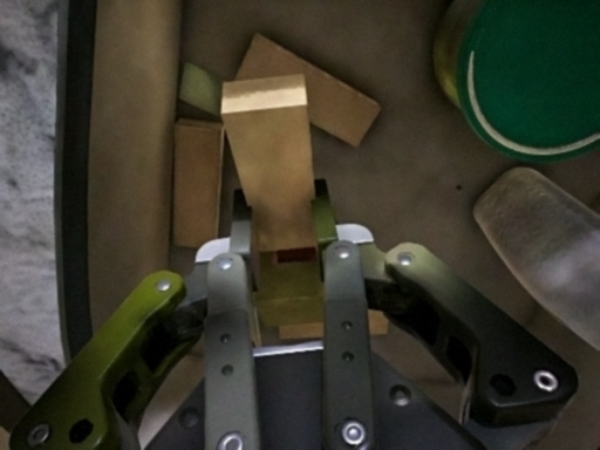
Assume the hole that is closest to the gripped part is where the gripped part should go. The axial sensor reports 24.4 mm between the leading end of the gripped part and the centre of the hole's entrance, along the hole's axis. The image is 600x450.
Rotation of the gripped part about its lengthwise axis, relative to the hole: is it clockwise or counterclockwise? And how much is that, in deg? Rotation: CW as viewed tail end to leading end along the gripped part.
0°
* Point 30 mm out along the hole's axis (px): (296, 216)
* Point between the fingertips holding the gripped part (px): (283, 202)
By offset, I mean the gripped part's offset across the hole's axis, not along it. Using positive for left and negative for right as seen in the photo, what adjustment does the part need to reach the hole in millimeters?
-4.1 mm
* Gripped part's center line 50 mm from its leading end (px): (274, 153)
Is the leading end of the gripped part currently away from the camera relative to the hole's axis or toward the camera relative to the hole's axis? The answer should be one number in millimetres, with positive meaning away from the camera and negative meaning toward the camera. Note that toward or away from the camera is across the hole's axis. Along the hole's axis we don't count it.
-5.9
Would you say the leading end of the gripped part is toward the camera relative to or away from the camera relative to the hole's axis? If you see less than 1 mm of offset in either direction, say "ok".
Toward
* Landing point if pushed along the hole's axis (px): (292, 258)
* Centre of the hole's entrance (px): (299, 247)
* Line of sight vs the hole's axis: 26°
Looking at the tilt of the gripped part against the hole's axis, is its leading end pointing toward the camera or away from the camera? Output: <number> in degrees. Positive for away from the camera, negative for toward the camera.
-7
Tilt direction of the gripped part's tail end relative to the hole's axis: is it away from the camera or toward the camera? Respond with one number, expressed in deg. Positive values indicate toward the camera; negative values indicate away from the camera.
-7
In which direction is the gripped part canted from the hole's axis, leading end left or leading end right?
Right
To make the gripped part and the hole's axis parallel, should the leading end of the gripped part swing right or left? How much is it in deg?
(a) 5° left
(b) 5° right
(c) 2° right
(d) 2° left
d
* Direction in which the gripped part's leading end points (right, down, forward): [0.08, 0.58, 0.81]
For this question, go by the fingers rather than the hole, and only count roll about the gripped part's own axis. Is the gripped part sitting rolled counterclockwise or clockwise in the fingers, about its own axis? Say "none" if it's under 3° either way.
none
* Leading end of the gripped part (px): (289, 235)
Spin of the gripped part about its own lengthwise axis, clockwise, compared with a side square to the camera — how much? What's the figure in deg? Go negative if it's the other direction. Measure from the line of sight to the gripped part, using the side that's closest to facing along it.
6
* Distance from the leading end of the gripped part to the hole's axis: 7.2 mm
